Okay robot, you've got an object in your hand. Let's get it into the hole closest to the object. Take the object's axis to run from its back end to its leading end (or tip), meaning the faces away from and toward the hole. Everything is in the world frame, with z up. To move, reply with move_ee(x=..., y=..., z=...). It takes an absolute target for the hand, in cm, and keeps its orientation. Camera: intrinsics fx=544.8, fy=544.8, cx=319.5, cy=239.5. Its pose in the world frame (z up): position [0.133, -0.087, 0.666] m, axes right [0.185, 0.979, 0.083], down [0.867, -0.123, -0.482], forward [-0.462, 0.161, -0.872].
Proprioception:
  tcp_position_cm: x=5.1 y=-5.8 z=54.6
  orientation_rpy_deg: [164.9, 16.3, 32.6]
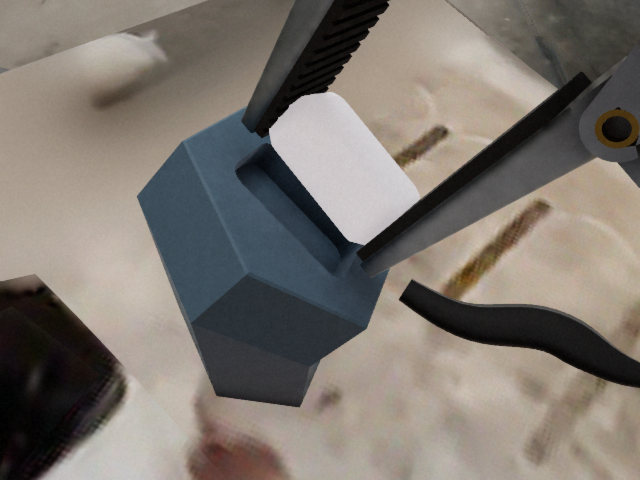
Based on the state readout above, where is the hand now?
x=5.1 y=-5.8 z=54.6
